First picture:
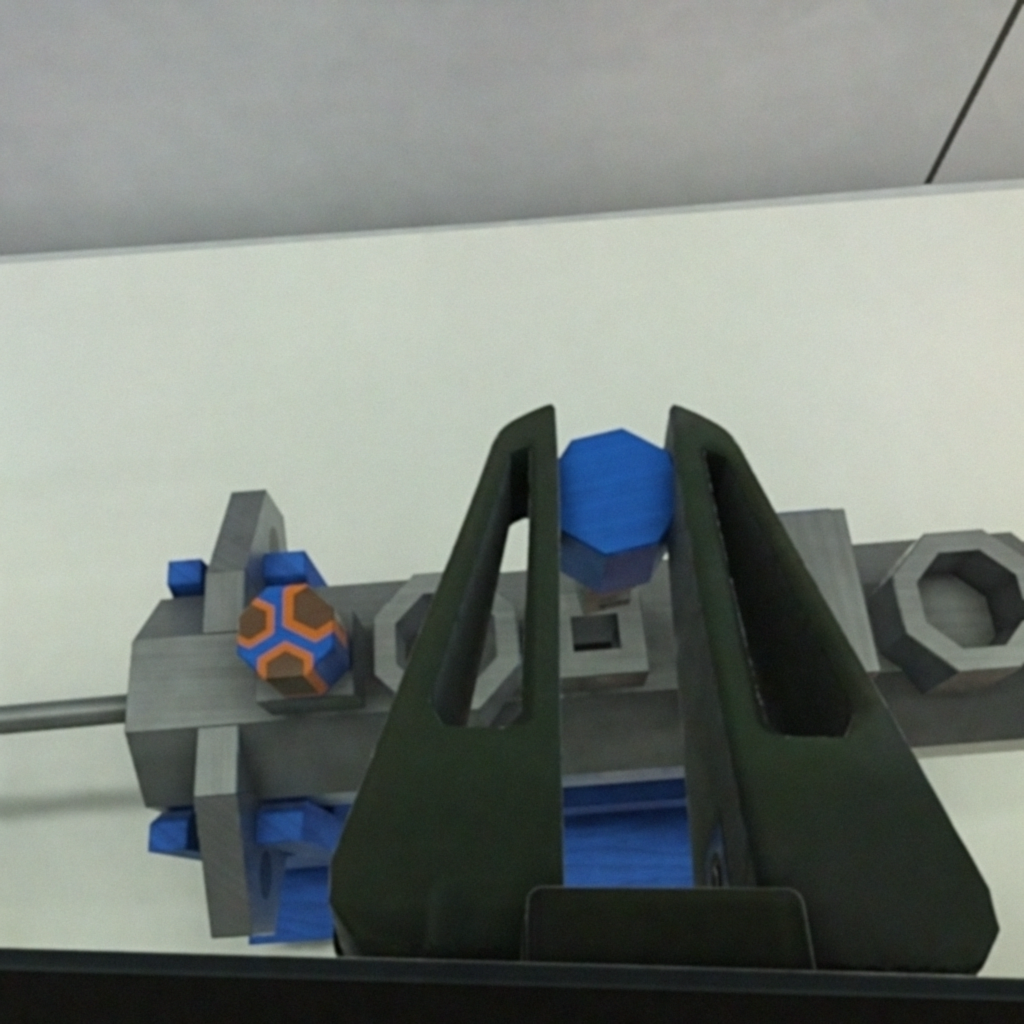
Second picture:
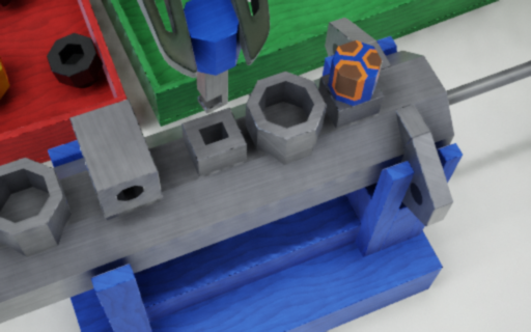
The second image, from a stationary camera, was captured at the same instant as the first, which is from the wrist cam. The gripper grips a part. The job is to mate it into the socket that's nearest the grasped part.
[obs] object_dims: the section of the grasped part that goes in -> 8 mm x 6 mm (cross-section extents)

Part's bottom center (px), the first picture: (601,592)
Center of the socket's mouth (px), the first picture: (595,632)
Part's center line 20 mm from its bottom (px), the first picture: (606,551)
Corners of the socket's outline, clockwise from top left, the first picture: (569,616), (617,612), (621,648), (573,652)
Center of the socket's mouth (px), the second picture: (213,133)
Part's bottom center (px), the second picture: (212,102)
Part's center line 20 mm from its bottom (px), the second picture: (212,65)
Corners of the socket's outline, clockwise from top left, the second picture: (198,129), (222,121), (229,137), (205,145)
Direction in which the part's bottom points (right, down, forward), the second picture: [-0.05, 0.48, 0.87]
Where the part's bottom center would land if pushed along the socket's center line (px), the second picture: (214,135)
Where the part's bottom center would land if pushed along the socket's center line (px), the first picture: (596,628)
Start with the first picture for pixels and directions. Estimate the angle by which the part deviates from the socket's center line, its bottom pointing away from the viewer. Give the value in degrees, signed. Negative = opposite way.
1
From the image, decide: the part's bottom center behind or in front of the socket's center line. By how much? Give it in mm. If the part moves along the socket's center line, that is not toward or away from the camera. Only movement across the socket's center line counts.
1 mm behind
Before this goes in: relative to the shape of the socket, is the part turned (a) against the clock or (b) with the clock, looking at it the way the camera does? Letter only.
a
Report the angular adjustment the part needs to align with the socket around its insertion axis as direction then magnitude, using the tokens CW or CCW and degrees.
CW 9
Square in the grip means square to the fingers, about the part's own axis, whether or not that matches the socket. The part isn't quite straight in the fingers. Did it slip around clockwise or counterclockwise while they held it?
It slipped around counterclockwise, 15 degrees.
